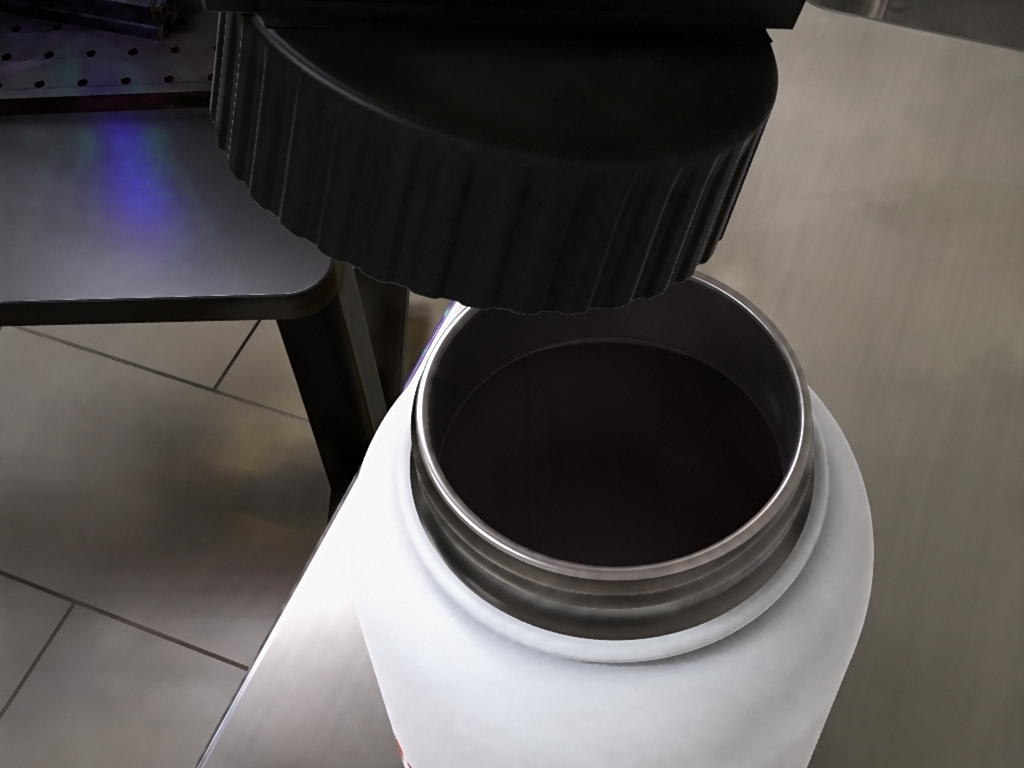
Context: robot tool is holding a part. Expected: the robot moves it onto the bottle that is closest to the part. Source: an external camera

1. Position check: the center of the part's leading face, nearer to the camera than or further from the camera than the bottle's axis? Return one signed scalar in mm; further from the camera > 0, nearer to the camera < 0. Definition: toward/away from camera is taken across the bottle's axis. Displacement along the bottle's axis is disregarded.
14.0

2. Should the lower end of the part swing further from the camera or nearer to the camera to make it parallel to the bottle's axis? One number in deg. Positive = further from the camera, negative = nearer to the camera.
10.0

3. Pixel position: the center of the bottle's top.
(612, 400)

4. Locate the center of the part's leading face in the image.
(477, 140)

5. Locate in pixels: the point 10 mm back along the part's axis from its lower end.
(494, 75)

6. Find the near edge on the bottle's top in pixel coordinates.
(623, 580)

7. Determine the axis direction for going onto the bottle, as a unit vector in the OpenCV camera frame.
[0.04, 0.59, 0.81]

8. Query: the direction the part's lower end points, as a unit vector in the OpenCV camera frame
[-0.23, 0.70, 0.67]

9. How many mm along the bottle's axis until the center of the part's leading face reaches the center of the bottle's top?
39.9 mm

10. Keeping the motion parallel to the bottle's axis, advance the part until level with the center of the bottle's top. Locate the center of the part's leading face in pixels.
(493, 330)

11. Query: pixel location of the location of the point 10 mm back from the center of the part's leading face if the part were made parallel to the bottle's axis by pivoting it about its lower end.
(472, 81)

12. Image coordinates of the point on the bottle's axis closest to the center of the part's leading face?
(618, 214)
